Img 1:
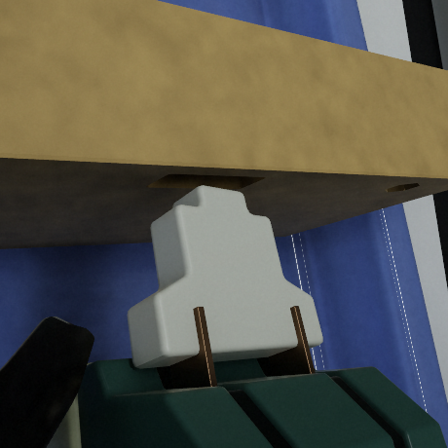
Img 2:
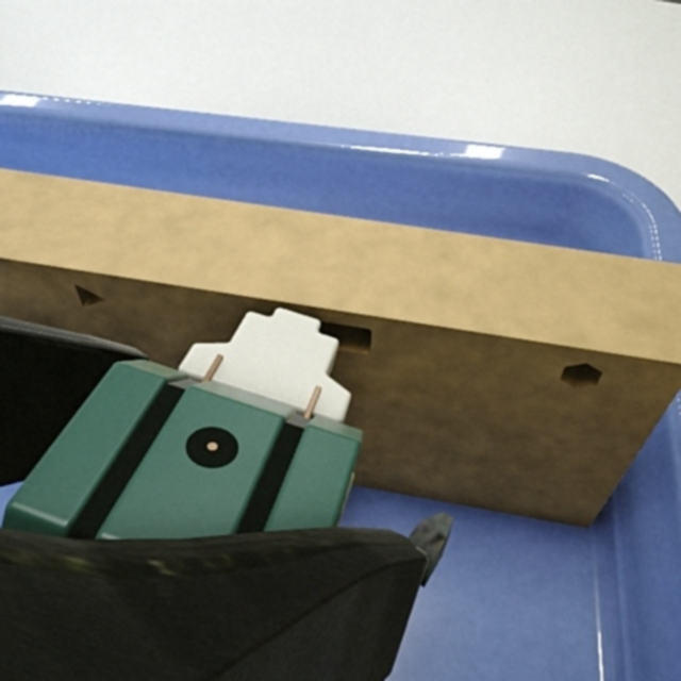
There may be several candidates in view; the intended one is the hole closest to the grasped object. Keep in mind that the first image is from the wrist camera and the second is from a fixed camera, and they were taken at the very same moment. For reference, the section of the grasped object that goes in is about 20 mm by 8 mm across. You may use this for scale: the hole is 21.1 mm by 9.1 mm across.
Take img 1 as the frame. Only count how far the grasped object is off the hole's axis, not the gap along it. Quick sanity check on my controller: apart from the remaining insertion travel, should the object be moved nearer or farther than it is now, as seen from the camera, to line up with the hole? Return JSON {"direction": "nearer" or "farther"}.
{"direction": "farther"}
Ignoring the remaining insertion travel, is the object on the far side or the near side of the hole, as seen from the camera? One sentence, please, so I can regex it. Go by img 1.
It is on the near side.
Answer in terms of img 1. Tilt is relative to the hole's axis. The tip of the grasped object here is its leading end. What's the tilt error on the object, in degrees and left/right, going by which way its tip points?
4° left
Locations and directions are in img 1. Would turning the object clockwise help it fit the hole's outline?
No.
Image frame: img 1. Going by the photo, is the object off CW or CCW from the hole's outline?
It's off 8° CW.
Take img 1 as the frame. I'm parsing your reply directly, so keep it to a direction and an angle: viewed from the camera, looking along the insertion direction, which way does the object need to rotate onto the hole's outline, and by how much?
counterclockwise 8°
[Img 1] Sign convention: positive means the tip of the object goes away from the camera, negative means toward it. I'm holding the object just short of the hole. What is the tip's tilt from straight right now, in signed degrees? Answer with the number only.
12
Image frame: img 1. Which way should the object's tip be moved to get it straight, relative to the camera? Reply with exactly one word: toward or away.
toward
